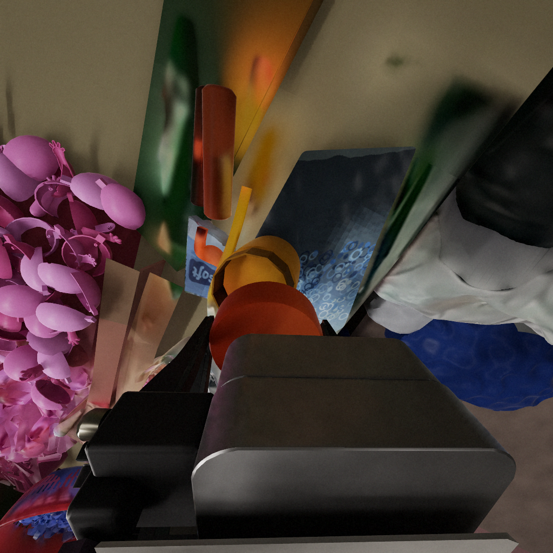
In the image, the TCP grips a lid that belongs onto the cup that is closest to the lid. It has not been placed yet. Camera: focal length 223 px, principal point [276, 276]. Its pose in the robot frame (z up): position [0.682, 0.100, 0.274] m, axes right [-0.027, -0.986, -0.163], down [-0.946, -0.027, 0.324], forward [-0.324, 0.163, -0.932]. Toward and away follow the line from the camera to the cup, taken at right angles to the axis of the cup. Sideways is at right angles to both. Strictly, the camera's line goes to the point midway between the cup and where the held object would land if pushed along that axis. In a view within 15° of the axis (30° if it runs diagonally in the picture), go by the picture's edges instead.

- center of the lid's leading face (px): [266, 326]
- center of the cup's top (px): [250, 293]
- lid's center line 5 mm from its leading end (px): [266, 330]
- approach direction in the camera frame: [0.16, -0.32, 0.93]
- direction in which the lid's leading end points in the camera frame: [-0.03, -0.41, 0.91]
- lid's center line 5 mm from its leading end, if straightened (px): [265, 329]
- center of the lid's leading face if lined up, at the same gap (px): [242, 304]
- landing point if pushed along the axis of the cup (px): [271, 313]

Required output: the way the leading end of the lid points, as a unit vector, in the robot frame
[0.09, 0.19, -0.98]

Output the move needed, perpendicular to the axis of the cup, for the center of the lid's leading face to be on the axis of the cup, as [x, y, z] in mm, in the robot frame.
[15.7, 16.1, 0.0]

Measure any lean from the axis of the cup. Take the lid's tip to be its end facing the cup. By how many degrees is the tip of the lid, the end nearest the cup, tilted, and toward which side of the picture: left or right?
12.3° to the left

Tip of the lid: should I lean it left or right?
Right.

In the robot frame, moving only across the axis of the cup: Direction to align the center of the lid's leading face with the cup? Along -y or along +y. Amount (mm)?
+y, 16 mm

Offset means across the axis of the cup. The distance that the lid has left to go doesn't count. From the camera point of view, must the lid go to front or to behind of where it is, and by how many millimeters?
To front, 6 mm

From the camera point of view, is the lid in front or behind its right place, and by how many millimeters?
Behind, 6 mm

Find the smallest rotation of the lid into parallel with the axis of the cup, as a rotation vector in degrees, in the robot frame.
[-11, 5, 0]
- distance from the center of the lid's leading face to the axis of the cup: 22 mm
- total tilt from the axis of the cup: 12.4°
